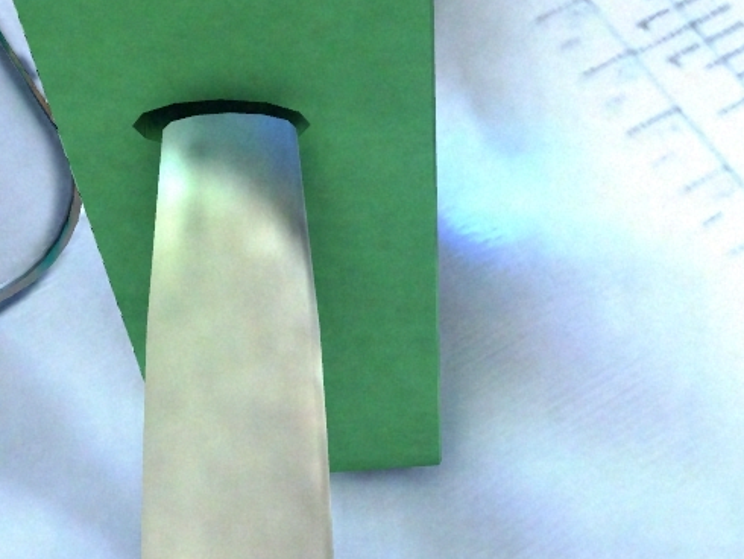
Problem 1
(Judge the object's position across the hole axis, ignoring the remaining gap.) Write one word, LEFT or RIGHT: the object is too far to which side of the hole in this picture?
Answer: RIGHT

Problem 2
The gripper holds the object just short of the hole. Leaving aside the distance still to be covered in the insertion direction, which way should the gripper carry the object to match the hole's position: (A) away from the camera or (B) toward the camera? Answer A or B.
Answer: A

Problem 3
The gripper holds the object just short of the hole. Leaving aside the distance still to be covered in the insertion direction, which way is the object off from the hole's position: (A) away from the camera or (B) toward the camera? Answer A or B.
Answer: B
